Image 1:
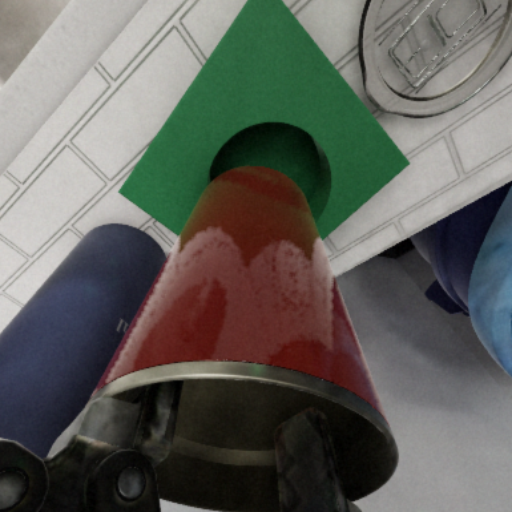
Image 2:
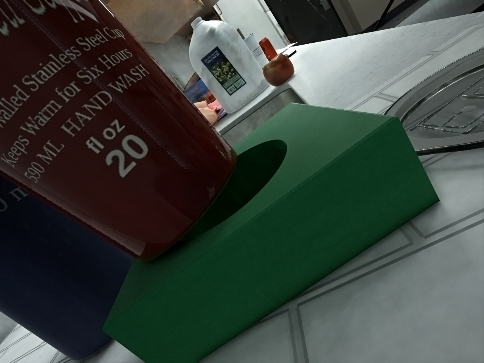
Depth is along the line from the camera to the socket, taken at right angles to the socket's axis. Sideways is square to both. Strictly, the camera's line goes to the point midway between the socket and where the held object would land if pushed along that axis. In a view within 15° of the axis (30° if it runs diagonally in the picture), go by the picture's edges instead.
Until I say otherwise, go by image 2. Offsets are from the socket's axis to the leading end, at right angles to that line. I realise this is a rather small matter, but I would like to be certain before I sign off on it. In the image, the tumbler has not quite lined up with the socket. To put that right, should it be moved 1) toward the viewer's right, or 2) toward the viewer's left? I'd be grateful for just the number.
1
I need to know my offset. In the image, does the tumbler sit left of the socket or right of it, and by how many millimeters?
Left of it, 20 mm
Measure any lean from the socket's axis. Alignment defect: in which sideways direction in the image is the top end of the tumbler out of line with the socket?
Left
